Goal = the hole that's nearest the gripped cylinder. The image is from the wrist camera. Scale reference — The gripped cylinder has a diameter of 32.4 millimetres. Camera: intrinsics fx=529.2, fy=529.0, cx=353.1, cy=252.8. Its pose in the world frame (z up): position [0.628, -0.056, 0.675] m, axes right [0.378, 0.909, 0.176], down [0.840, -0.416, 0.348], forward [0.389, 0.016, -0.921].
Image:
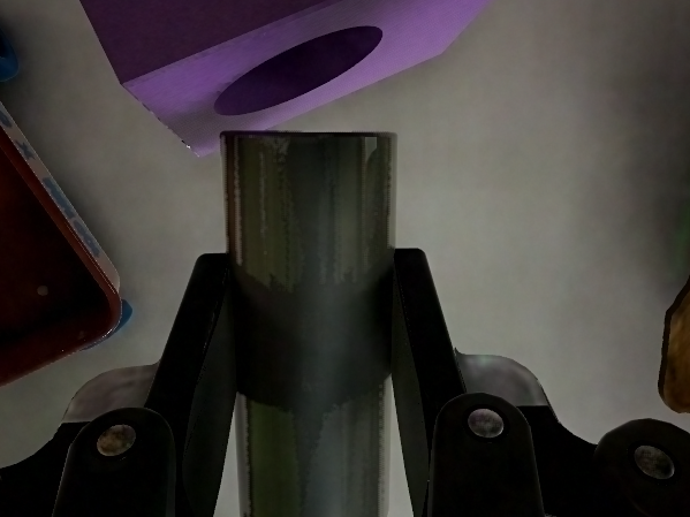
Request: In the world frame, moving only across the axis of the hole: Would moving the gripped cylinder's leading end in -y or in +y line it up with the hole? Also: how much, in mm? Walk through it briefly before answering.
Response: Move right ≈ 2.5 mm, along [-0.01, 1.00, 0.05]
Move away from the camera ≈ 2.7 mm, along [0.30, 0.05, -0.95]
y: 2.5 × 1.0 + 2.7 × 0.05 = 2.6 mm
Final answer: +y, 2.6 mm

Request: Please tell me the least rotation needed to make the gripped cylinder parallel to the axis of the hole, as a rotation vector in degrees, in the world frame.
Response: [-7, -9, 23]

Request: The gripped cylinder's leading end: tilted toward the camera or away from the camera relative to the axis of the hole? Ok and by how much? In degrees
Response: Toward, 8°

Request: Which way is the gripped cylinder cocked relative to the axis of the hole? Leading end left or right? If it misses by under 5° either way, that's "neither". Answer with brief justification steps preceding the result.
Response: Leading end at (310, 131)
50 mm back along its center line: (313, 379)
If it were straight, that would be at (418, 371)
The difference has a component of 103.0 px left
At about 4.99 px/mm, that's 103.0 / 4.99 = 20.6 mm
Its rear end leans asin(20.6 / 50) = 24° that way, so its leading end points right
Final answer: Right

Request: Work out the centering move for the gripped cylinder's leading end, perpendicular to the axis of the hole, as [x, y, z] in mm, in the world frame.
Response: [0.8, 2.6, -2.4]
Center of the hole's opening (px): (299, 74)
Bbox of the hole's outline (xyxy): [214, 25, 382, 115]
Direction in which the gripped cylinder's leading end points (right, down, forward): [0.00, -0.97, -0.23]
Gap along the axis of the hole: 10.6 mm
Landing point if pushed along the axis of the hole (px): (285, 77)
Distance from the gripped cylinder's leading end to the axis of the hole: 3.6 mm
